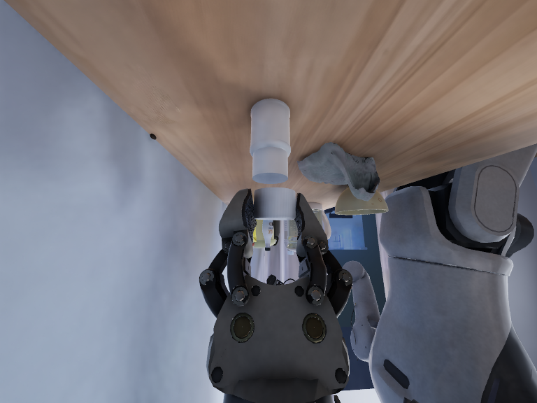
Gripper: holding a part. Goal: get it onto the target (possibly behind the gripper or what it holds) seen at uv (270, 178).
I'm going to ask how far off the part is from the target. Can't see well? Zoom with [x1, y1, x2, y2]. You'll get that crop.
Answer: [220, 130, 320, 230]
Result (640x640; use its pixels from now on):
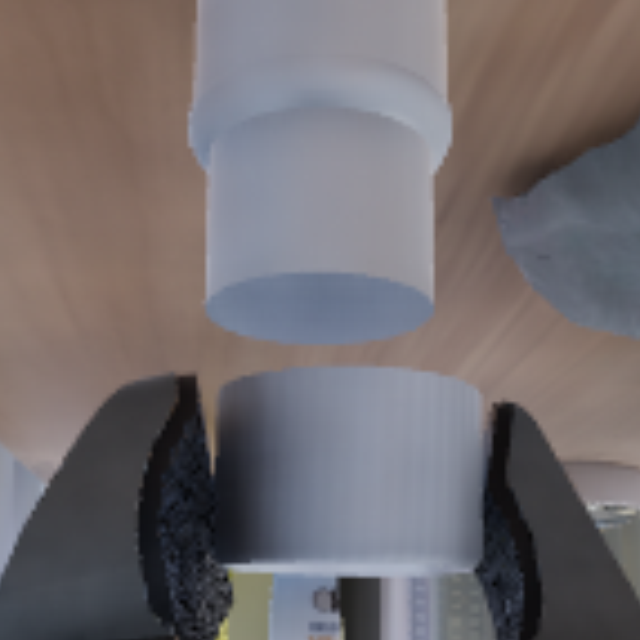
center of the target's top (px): (319, 312)
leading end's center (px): (348, 397)
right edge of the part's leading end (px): (479, 398)
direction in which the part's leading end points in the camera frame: [0.02, -0.99, 0.16]
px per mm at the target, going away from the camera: 2.3
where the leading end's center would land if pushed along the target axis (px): (348, 316)
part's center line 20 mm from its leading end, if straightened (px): (348, 540)
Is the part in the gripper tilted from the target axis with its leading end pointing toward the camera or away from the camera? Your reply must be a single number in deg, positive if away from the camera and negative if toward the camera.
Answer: -1
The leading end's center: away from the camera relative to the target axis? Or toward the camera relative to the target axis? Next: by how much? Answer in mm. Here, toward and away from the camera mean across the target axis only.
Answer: away, 1.8 mm
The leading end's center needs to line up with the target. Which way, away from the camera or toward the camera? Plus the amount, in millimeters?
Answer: toward, 1.8 mm
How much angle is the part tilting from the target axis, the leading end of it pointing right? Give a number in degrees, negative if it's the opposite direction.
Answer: +1
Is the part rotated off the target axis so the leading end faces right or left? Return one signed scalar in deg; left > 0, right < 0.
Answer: -1
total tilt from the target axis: 1°
